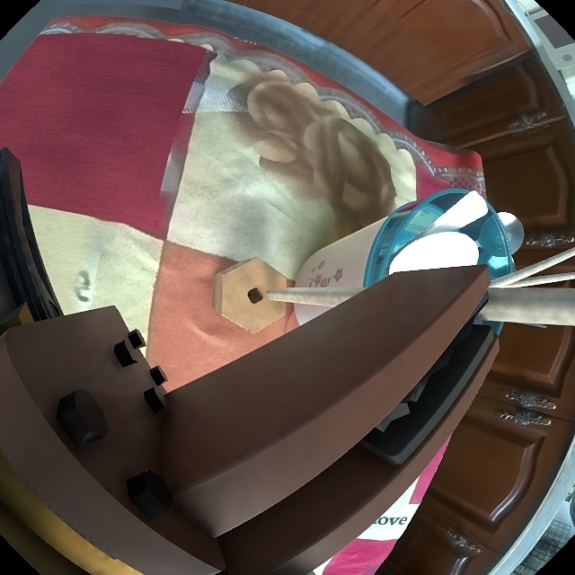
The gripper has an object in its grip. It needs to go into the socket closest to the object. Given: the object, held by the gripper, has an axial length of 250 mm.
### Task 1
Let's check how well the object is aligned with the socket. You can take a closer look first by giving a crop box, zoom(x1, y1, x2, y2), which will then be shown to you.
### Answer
zoom(220, 250, 320, 350)
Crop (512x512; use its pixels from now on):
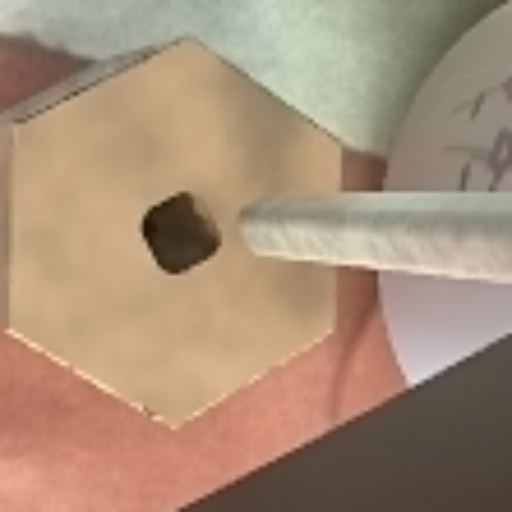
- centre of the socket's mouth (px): (181, 232)
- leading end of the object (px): (264, 224)
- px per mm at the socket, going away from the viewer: 7.5
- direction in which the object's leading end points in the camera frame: [-0.40, 0.00, 0.92]
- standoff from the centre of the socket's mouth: 6.7 mm
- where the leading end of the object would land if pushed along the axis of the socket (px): (246, 222)

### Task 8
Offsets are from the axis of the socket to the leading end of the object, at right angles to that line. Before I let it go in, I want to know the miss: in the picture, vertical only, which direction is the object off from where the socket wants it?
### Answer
Up

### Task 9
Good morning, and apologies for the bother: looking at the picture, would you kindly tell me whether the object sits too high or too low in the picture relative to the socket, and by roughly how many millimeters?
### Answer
Too high, by 2.5 mm

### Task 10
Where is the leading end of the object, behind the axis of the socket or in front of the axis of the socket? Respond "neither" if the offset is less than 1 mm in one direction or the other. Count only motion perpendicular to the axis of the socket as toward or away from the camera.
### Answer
behind

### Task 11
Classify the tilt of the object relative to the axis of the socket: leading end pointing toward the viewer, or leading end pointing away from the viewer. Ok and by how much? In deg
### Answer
away, 1°
